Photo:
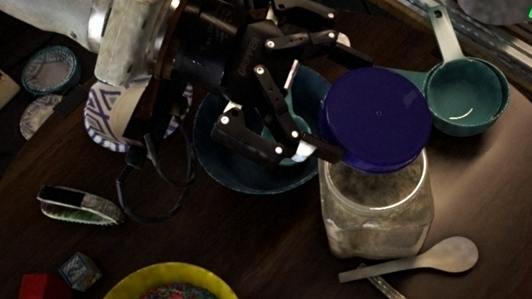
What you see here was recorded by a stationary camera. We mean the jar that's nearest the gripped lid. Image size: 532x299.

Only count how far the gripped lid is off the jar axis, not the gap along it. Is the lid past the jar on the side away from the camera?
Yes

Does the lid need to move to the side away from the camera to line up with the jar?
No

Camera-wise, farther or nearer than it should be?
Farther

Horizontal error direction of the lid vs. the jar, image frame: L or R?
L

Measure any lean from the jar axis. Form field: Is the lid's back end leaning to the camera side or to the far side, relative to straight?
The back end leans 2.4° to the camera side.

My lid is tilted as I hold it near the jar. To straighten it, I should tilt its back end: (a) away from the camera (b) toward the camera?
a

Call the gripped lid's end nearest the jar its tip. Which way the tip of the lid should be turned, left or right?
It should be turned to the right.
